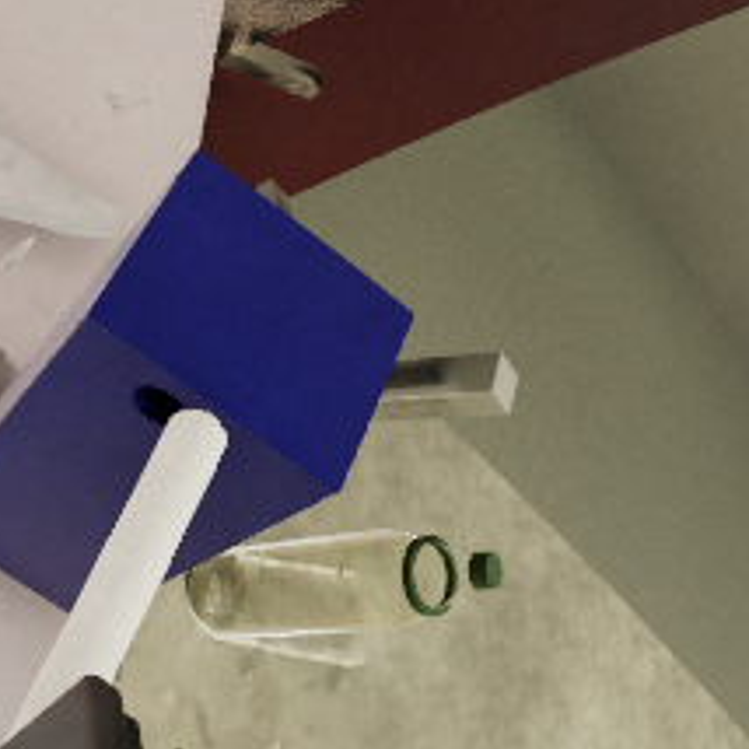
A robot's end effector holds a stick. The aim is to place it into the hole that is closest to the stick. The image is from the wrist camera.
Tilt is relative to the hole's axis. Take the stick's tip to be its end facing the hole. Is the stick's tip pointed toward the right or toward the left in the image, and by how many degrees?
Toward the left, 1.7°
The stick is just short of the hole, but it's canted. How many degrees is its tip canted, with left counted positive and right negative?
+1.7°
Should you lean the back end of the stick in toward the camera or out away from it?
toward
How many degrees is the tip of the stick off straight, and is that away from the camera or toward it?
3.1°, toward the camera
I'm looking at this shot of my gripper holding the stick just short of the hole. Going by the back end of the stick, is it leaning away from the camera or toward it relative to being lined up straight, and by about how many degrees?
Away from the camera, 3.1°
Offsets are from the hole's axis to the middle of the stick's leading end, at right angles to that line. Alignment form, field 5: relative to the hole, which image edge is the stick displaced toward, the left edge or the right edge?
Right edge
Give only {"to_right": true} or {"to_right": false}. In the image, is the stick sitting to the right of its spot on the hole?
{"to_right": true}
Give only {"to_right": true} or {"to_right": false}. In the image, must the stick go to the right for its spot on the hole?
{"to_right": false}
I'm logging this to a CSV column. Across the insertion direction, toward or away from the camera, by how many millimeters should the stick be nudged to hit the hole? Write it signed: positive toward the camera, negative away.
-9
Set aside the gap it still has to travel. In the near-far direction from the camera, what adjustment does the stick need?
Move it farther from the camera.
